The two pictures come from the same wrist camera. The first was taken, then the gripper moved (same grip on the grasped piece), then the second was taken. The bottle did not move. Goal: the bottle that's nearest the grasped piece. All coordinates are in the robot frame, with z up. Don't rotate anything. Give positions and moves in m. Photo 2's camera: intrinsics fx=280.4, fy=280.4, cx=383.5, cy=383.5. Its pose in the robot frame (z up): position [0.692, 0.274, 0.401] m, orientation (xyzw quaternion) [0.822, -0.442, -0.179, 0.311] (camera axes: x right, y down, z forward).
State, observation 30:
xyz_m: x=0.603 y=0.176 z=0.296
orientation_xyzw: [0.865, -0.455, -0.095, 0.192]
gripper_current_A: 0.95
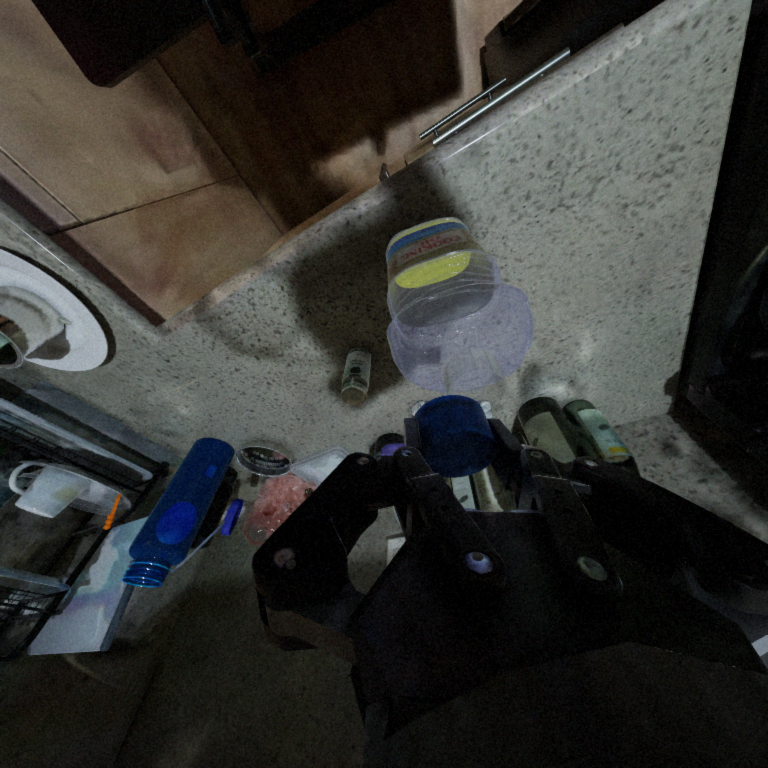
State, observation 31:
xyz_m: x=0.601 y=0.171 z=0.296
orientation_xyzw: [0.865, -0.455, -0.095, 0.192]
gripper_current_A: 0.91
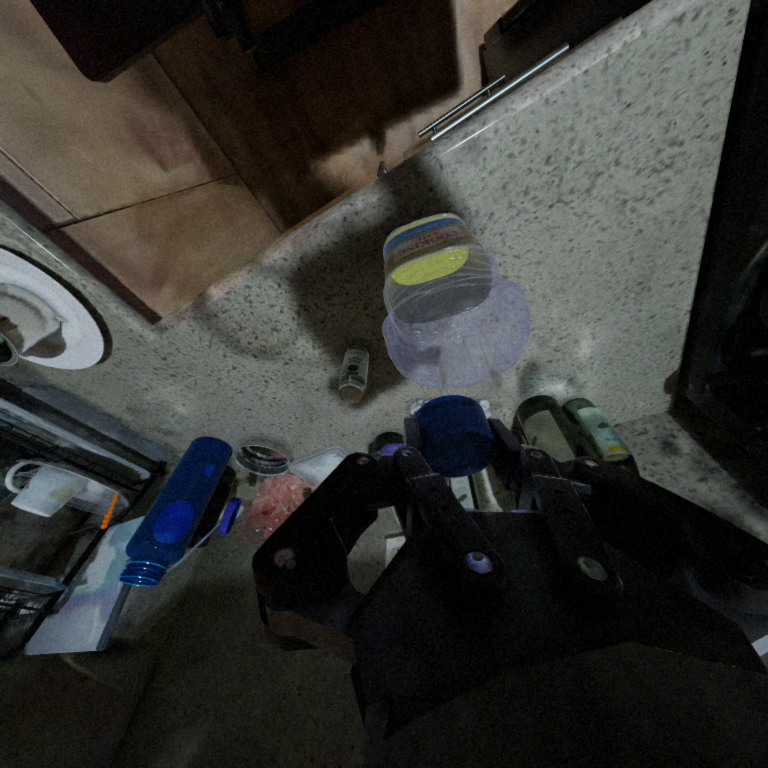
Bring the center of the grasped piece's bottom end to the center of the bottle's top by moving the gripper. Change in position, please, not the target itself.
x=0.019 y=-0.006 z=-0.015
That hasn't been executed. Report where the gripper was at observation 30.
x=0.603 y=0.176 z=0.296
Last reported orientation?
[0.865, -0.455, -0.095, 0.192]
